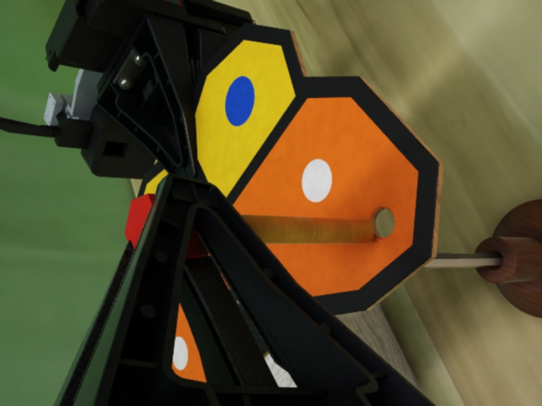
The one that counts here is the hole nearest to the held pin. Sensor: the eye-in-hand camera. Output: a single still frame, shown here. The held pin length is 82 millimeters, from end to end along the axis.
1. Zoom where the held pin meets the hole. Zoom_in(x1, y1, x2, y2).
zoom_in(300, 170, 420, 290)
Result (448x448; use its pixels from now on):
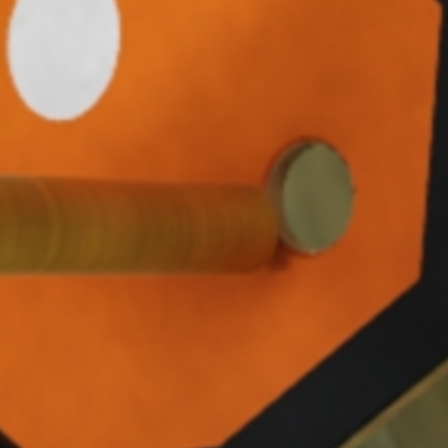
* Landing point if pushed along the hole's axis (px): x=272, y=229
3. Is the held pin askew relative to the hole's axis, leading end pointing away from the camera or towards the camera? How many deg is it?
0°
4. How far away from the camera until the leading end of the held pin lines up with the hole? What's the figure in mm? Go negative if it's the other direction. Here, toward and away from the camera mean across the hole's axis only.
-3.8
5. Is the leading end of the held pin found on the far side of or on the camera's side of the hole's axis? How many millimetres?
Far side, 3.8 mm
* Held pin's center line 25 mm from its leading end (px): x=49, y=225
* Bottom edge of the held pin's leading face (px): x=253, y=274
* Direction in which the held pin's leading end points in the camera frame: [0.77, 0.04, 0.64]
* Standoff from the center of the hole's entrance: 2.4 mm
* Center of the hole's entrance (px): x=306, y=197
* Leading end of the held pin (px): x=254, y=229
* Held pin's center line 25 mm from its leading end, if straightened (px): x=47, y=225
